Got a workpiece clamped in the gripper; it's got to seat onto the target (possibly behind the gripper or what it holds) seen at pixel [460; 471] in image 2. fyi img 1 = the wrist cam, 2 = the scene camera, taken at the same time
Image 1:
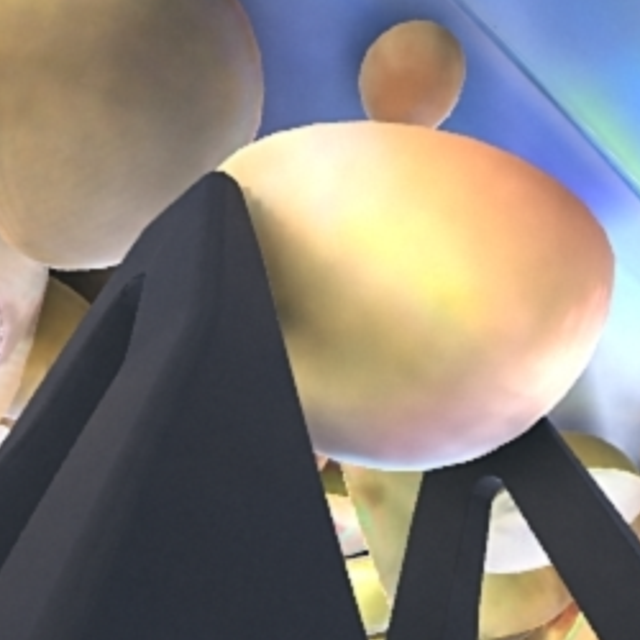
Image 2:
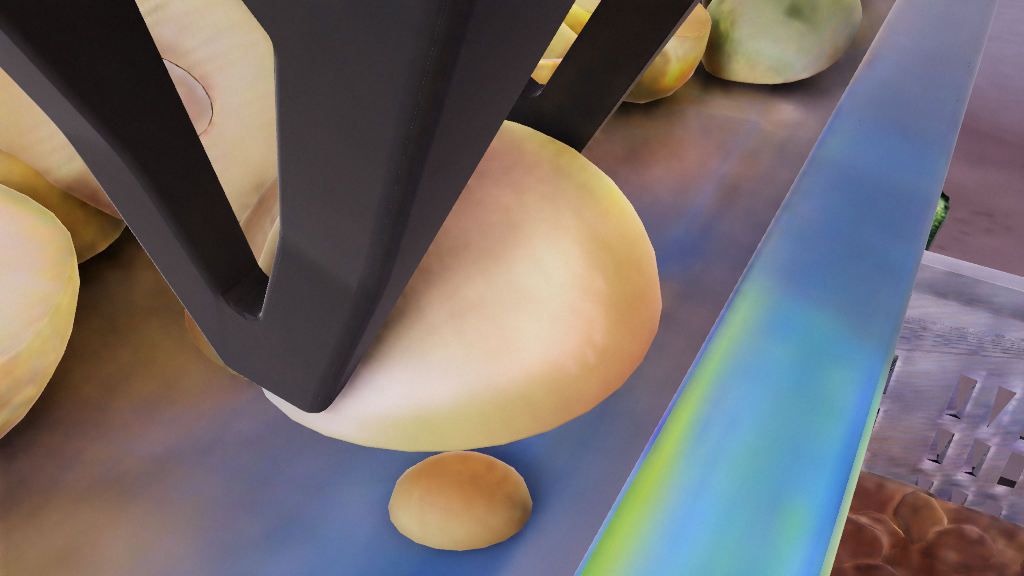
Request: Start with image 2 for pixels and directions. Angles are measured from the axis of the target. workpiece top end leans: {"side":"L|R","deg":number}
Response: {"side":"L","deg":6.5}

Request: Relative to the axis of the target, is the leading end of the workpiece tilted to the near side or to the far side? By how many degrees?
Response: near side, 3.4°

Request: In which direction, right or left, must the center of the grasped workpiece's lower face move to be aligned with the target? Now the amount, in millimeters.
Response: right, 0.1 mm
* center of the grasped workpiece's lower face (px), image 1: (399, 270)
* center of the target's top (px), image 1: (410, 107)
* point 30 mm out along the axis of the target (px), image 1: (402, 247)
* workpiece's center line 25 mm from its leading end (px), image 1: (369, 449)
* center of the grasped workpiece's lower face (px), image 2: (456, 307)
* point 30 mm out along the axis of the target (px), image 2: (457, 330)
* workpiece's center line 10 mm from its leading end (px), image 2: (446, 246)
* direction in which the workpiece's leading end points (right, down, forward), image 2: [0.10, 0.81, 0.57]
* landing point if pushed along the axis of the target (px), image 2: (460, 470)
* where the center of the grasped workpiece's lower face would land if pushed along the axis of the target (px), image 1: (408, 107)
